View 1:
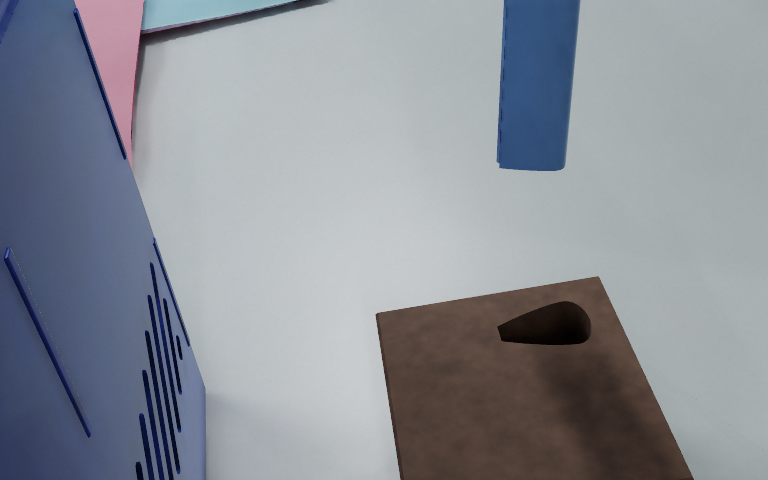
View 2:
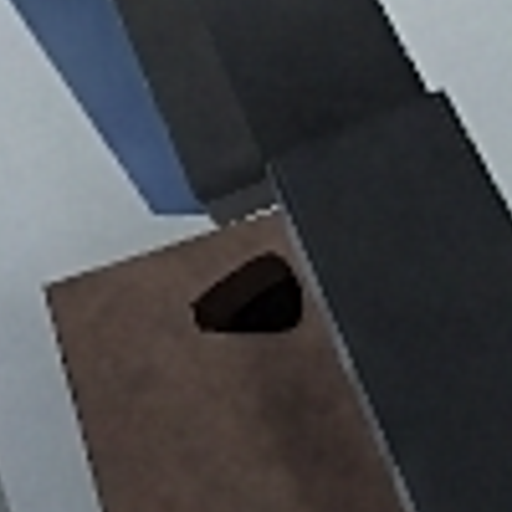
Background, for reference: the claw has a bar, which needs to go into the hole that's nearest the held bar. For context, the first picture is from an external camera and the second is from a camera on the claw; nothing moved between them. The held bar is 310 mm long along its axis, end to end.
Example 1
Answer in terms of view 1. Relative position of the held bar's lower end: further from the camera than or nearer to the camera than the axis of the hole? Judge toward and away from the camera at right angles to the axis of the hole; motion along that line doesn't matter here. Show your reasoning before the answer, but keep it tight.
Leading end at (531, 162), hole at (544, 326)
Gap along the axis ≈ 29.8 mm
Pushed straight in, it lands at (536, 284)
Its miss has a component of 42.0 px further from the camera
Scale that way ≈ 3.28 px/mm
Offset = 42.0 / 3.28 = 12.8 mm
Answer: further
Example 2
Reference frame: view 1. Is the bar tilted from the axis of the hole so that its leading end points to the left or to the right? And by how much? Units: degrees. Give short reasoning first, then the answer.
Leading end at (531, 162)
20 mm back along its center line: (538, 62)
If it were straight, that would be at (527, 66)
The difference has a component of 10.8 px to the right
At about 5.77 px/mm, that's 10.8 / 5.77 = 1.9 mm
Its rear end leans asin(1.9 / 20) = 5° that way, so its leading end points to the left
Answer: left, 5 degrees
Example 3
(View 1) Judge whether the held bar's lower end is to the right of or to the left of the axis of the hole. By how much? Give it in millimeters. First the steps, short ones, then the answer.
Leading end at (531, 162), hole at (544, 326)
Gap along the axis ≈ 29.8 mm
Pushed straight in, it lands at (536, 284)
Its miss has a component of 7.0 px to the left
Scale that way ≈ 5.05 px/mm
Offset = 7.0 / 5.05 = 1.4 mm
Answer: left, 1.4 mm
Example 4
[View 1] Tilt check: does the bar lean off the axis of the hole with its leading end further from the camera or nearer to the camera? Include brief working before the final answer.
Leading end at (531, 162)
20 mm back along its center line: (538, 62)
If it were straight, that would be at (527, 66)
The difference has a component of 3.8 px further from the camera
At about 2.61 px/mm, that's 3.8 / 2.61 = 1.5 mm
Its rear end leans asin(1.5 / 20) = 4° that way, so its leading end points nearer to the camera
Answer: nearer
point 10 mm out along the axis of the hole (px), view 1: (543, 287)
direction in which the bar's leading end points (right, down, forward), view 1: [0.02, 0.84, 0.55]
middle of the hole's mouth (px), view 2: (246, 300)
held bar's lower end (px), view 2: (192, 194)
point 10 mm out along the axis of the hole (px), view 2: (235, 294)
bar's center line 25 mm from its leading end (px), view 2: (168, 151)
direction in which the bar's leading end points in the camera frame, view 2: [0.22, 0.39, 0.89]
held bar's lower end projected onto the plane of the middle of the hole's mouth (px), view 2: (231, 221)
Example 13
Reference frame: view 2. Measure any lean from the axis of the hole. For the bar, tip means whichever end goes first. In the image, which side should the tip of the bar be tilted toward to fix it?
Right
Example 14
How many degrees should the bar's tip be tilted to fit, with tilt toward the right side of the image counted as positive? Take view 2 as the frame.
5°
